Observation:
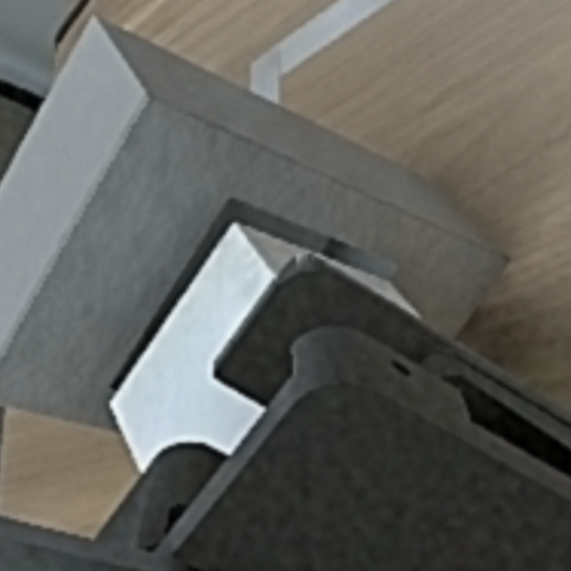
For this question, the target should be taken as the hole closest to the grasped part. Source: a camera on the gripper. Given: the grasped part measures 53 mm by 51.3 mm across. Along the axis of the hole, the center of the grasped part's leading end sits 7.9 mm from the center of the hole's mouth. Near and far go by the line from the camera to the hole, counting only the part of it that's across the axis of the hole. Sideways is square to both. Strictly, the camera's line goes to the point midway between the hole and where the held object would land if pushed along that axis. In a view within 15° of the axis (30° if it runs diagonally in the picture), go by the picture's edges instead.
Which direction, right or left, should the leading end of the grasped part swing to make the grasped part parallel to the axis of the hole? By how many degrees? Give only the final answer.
Right, 1 deg
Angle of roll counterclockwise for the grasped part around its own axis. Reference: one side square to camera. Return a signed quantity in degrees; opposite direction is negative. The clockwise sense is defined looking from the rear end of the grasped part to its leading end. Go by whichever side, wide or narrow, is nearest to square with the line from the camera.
30
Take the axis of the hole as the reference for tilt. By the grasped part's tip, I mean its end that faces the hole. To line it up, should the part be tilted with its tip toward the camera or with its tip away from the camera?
Tilt it 4° with its tip away from the camera.
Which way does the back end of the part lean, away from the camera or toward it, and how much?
Away from the camera, 4 degrees.
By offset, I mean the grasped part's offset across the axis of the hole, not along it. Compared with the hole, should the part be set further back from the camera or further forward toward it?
Further back
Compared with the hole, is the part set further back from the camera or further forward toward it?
Further forward
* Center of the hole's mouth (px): [258, 326]
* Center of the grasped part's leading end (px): [253, 340]
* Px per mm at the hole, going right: 4.1
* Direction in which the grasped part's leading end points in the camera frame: [-0.43, -0.49, 0.76]
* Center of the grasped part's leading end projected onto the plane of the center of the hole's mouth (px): [241, 320]
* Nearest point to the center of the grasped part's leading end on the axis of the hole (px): [270, 345]
